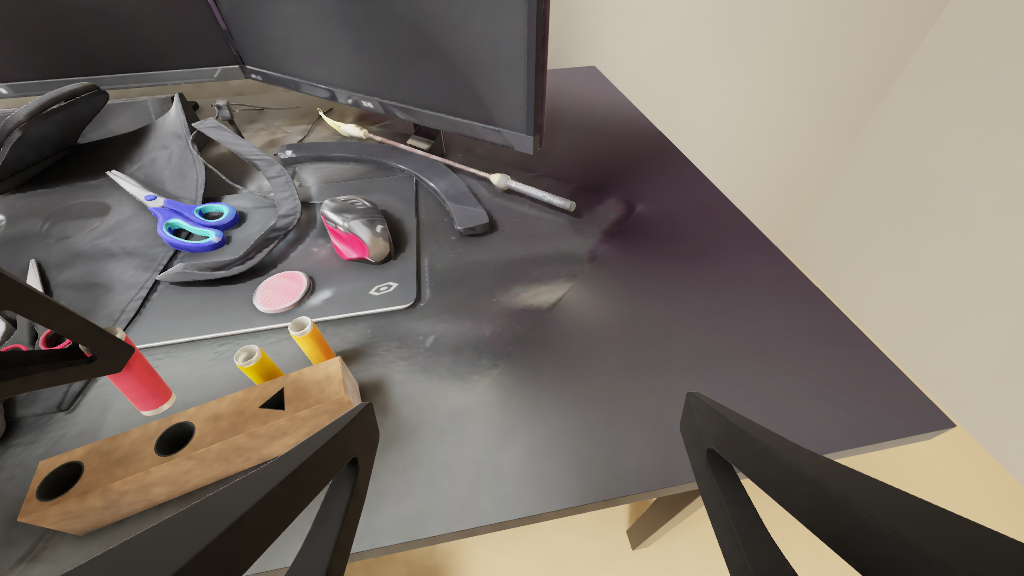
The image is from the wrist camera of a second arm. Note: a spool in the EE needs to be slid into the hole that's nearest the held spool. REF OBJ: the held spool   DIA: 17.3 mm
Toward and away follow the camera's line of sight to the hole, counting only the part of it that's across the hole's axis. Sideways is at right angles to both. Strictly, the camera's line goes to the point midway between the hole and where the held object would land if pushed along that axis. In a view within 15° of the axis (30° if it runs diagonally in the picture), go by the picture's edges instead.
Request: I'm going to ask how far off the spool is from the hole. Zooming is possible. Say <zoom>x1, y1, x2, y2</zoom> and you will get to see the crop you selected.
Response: <zoom>40, 310, 250, 520</zoom>
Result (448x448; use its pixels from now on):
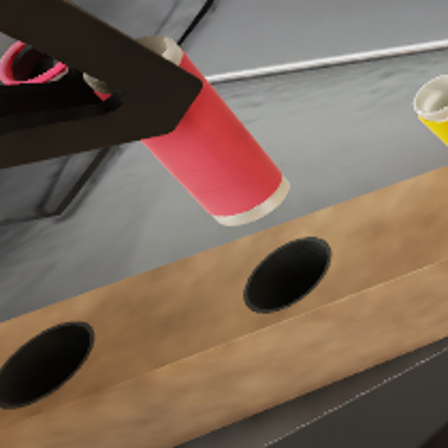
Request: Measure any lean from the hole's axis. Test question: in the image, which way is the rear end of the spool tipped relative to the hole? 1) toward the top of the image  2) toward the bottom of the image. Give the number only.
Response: 1
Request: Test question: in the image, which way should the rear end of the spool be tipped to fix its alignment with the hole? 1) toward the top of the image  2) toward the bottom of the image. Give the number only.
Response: 2
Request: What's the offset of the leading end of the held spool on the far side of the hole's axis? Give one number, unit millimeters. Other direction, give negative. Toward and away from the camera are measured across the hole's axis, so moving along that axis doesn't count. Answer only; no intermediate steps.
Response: -1.1
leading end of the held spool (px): (254, 201)
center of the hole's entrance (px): (288, 273)
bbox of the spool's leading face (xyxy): [216, 177, 290, 226]
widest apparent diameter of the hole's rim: 93 px
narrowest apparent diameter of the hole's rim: 50 px
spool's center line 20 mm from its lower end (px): (214, 156)
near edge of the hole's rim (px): (311, 288)
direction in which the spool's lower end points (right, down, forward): [-0.02, 0.80, 0.60]
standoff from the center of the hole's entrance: 30.4 mm
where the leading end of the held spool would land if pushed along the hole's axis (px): (322, 245)
